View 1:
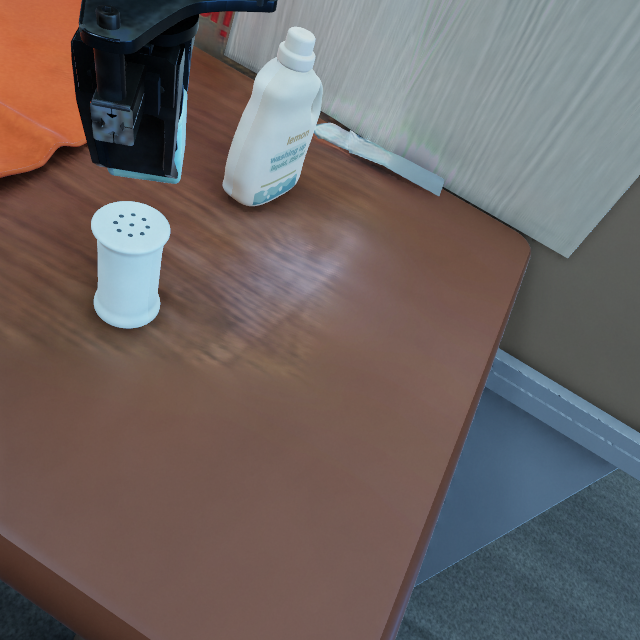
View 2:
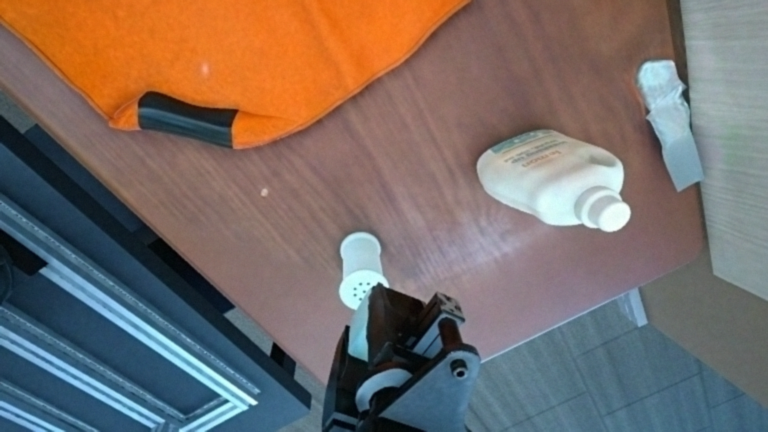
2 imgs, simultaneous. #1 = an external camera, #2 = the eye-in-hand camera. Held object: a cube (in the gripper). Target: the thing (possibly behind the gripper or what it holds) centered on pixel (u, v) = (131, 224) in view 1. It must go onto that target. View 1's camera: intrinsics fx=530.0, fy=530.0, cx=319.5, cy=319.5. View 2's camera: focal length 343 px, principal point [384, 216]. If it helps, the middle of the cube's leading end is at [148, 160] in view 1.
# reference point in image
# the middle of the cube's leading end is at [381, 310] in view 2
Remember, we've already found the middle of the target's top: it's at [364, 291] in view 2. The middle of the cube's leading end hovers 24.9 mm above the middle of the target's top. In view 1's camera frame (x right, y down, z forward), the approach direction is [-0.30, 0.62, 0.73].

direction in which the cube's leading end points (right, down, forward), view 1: [-0.23, 0.60, 0.77]
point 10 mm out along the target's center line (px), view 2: [365, 302]
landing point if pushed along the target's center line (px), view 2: [376, 282]
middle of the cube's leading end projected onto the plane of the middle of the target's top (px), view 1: [144, 211]
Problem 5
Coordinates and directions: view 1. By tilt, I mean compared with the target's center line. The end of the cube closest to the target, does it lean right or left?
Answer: It leans right.
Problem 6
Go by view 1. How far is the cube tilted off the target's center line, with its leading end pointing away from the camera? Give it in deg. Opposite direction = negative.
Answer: 2
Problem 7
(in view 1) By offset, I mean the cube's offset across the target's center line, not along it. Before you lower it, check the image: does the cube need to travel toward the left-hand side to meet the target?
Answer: Yes
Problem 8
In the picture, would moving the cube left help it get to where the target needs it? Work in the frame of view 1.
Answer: Yes
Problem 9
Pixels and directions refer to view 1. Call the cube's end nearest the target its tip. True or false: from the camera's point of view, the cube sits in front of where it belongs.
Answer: False
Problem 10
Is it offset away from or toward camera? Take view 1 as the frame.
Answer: Away
